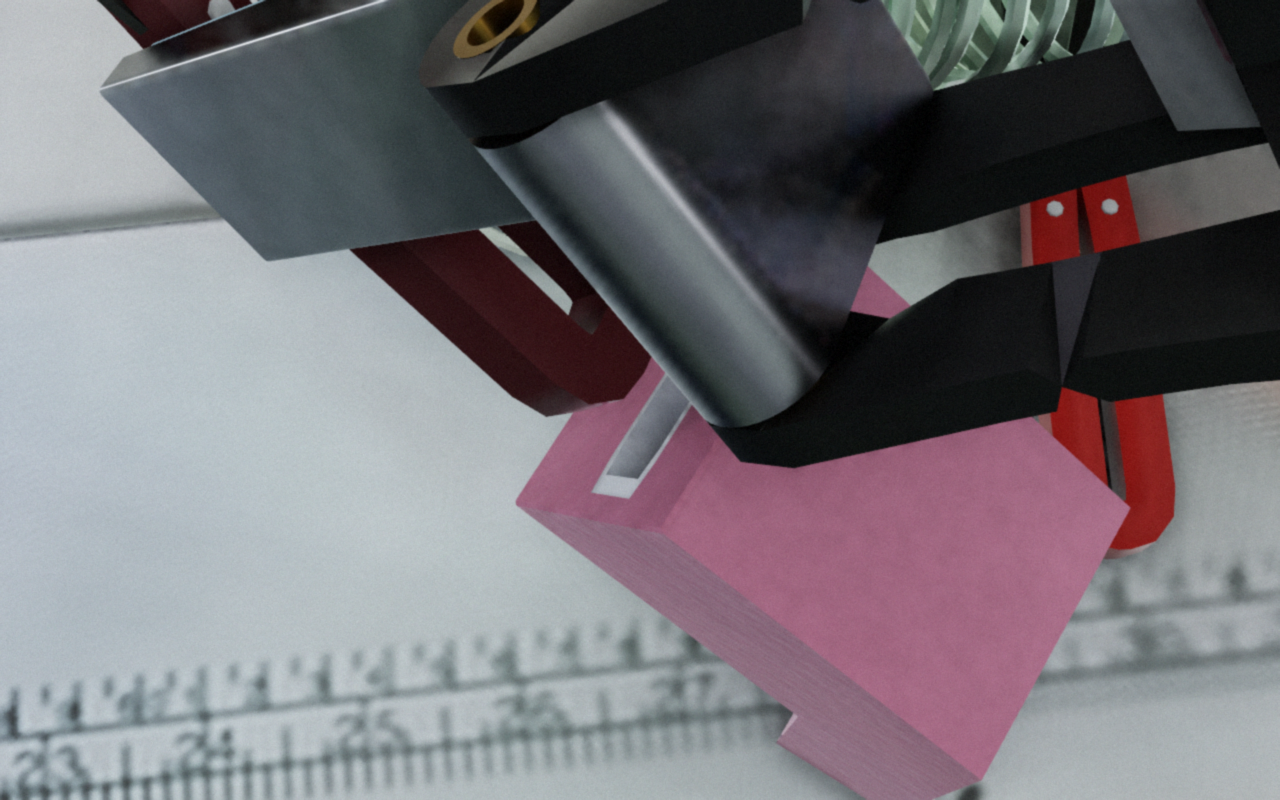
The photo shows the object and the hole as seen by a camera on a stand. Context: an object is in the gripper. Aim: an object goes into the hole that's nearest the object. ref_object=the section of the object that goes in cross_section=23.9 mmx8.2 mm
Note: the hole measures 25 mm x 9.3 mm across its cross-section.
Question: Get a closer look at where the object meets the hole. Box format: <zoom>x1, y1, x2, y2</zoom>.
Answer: <zoom>380, 110, 890, 620</zoom>
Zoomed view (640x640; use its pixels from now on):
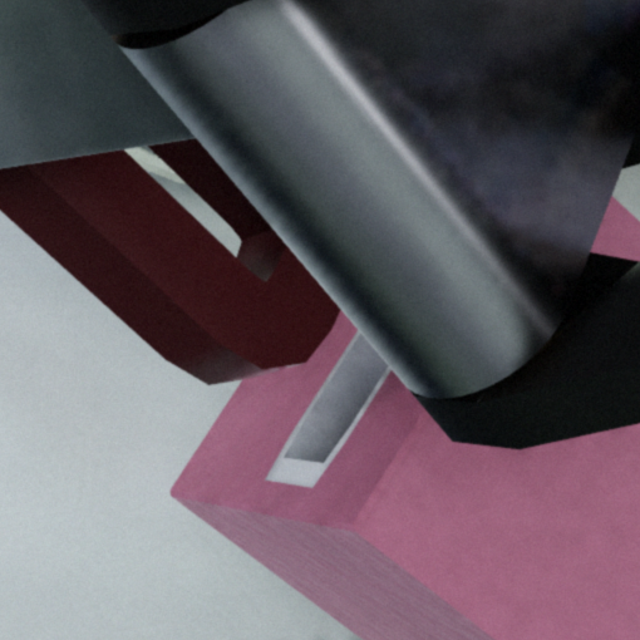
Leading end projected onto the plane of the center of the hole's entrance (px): (367, 362)
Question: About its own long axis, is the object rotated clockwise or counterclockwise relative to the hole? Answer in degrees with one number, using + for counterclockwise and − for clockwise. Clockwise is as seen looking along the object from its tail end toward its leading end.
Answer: 20
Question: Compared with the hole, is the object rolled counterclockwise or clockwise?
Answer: Counterclockwise
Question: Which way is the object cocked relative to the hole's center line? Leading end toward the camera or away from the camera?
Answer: Away
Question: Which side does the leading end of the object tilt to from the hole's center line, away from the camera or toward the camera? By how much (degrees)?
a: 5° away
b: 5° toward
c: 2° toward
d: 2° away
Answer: a
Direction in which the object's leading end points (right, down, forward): [0.64, 0.61, 0.46]
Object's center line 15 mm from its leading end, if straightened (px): (191, 218)
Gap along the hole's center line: 7 mm
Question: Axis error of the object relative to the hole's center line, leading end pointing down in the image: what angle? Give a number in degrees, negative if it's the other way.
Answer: 4
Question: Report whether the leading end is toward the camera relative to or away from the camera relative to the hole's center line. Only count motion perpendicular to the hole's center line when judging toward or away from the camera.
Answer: Toward
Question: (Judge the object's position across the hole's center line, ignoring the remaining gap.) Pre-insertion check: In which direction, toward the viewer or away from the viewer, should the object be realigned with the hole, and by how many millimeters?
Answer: Away from the viewer, 1 mm
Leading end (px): (313, 318)
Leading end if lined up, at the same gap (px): (320, 305)
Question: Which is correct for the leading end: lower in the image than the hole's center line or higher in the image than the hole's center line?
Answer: Lower
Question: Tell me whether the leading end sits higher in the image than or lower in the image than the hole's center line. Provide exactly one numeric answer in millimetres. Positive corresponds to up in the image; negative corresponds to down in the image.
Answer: -1
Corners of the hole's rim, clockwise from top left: (418, 243), (468, 240), (326, 463), (280, 457)
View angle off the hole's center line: 67°
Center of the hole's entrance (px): (374, 349)
